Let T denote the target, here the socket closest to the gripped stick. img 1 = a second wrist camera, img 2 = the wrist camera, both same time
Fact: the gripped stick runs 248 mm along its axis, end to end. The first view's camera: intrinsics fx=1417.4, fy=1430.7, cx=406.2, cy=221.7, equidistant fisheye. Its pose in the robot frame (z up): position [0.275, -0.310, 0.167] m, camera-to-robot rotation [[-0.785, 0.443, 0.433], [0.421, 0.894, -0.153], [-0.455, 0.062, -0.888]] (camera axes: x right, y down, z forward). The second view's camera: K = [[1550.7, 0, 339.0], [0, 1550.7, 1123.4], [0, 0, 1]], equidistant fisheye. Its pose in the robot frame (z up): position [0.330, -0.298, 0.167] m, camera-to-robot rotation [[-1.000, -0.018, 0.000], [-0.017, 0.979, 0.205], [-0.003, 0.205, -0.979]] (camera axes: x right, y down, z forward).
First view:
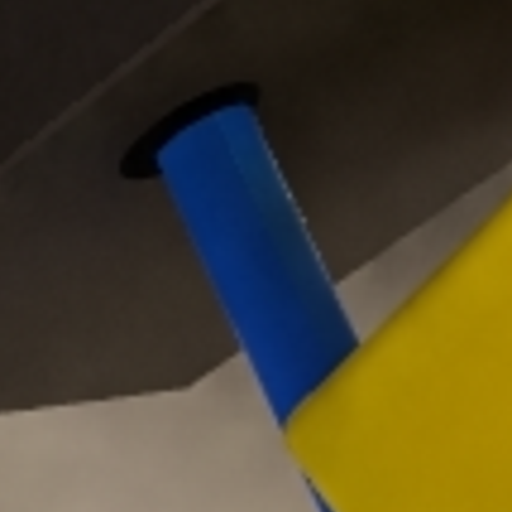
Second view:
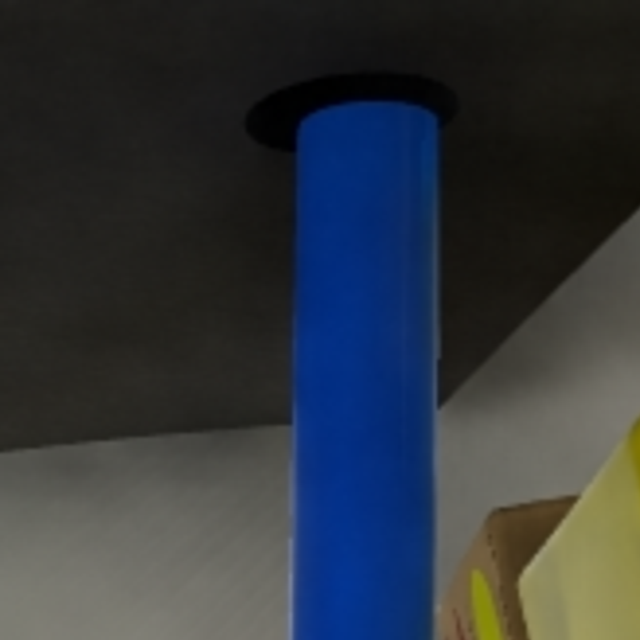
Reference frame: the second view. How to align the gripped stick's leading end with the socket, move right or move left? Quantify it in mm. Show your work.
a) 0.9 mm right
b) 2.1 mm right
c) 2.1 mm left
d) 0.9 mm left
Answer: Leading end at [368, 122], socket at [351, 114]
Gap along the axis ≈ 0.6 mm
Pushed straight in, it lands at [367, 113]
Its miss has a component of 15.4 px right
Scale that way ≈ 17.23 px/mm
Offset = 15.4 / 17.23 = 0.9 mm
Answer: d
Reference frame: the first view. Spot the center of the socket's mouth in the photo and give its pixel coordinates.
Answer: [190, 132]
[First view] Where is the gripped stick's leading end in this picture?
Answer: [202, 131]
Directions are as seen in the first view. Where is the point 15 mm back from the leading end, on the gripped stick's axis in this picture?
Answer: [288, 312]
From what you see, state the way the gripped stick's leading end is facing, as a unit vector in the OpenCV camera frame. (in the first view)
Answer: [-0.45, -0.88, 0.14]
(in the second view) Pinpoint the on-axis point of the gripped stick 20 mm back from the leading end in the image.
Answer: [369, 439]
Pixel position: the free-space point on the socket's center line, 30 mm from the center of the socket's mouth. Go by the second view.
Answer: [411, 597]
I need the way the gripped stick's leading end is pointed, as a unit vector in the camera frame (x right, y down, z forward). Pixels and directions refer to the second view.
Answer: [0.00, -0.97, -0.23]
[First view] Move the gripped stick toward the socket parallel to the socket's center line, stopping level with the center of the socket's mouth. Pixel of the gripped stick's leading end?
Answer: [198, 125]
